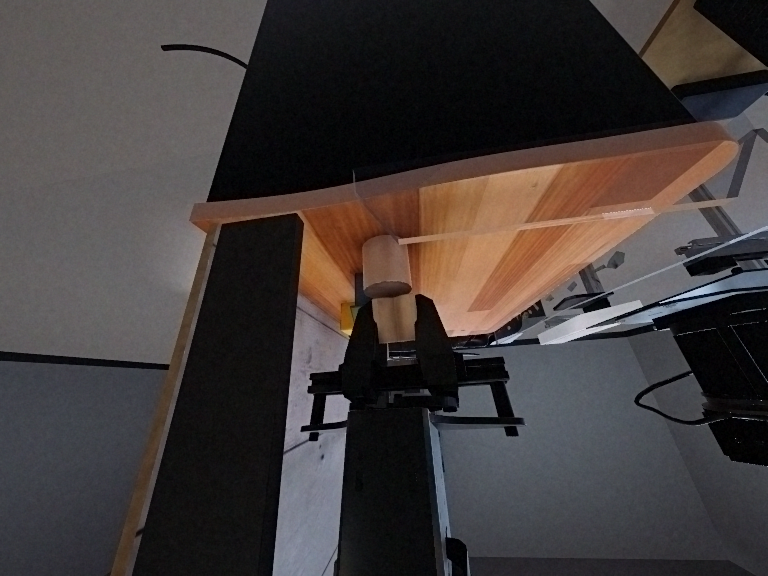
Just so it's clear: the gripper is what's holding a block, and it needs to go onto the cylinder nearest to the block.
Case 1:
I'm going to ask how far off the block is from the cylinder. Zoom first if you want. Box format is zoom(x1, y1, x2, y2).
zoom(330, 250, 440, 360)
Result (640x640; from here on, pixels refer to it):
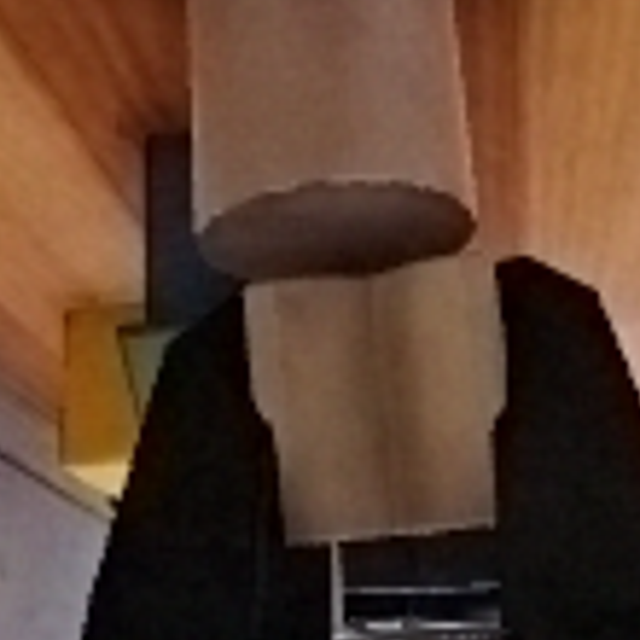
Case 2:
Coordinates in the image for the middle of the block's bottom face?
(381, 286)
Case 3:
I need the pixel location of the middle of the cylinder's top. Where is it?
(337, 241)
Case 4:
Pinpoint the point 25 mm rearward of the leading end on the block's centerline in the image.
(410, 532)
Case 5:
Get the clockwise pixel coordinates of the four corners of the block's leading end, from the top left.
(235, 283), (488, 247), (508, 288), (292, 318)
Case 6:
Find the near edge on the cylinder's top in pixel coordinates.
(330, 183)
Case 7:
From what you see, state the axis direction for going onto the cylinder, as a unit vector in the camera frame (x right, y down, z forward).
[-0.06, -0.92, 0.39]
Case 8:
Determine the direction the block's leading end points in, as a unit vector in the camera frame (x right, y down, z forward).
[-0.10, -0.97, 0.23]
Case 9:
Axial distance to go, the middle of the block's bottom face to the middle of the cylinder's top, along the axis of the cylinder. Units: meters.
0.004 m
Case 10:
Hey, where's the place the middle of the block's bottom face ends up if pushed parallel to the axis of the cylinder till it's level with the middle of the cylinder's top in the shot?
(378, 252)
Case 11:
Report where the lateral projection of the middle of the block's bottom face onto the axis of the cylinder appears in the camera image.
(339, 276)
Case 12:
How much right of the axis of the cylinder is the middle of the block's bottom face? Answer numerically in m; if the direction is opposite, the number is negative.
+0.004
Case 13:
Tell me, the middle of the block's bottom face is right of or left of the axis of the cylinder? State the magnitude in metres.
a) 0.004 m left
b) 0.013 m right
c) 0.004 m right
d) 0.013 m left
c
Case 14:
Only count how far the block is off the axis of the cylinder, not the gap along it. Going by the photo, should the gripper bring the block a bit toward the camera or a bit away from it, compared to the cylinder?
A bit toward the camera, 4 mm.
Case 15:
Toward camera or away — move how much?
4 mm toward the camera.
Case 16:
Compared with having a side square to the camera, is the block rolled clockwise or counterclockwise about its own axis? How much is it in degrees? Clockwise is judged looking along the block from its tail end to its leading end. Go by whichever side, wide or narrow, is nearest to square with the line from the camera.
Counterclockwise, 8°
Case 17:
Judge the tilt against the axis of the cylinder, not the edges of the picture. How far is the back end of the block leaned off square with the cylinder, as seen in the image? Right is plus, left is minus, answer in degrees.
2°
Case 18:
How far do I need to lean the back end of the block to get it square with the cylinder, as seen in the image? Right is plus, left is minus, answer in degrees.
-2°
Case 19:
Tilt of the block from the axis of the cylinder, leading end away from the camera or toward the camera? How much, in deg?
Toward, 10°
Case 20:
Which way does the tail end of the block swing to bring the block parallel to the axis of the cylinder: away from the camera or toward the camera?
Toward
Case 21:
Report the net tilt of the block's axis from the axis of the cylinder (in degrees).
10°
